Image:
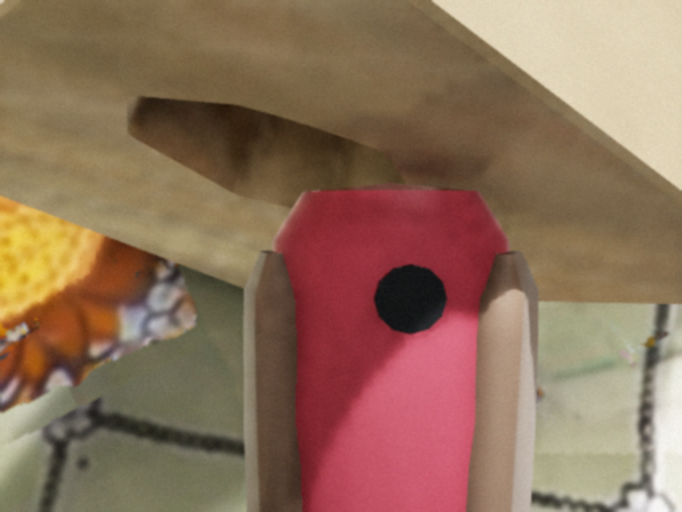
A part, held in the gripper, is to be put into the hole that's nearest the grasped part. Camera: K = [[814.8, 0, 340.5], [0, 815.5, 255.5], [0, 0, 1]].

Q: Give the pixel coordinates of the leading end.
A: (391, 182)
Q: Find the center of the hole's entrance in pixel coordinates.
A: (267, 162)
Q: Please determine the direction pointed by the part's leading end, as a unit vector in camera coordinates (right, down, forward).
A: [0.01, -1.00, -0.05]
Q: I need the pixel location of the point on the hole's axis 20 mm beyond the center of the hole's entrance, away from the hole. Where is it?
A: (222, 321)
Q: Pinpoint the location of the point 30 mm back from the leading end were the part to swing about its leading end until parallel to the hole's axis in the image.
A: (317, 479)
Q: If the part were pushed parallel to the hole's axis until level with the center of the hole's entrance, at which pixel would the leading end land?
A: (399, 148)
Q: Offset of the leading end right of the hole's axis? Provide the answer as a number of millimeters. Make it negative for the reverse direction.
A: 13.7
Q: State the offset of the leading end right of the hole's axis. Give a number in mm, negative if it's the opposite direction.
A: 13.7
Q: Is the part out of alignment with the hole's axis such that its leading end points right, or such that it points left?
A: Left
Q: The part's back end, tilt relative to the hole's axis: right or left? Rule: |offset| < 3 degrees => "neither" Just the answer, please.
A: Right
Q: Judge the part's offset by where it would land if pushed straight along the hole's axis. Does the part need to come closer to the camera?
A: No.
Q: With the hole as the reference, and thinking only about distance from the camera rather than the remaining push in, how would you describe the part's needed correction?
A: Further from the camera
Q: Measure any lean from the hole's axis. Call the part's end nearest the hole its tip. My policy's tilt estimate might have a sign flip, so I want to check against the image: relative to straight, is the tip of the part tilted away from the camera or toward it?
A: The tip is tilted toward the camera.
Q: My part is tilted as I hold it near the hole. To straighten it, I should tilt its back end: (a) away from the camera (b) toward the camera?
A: b
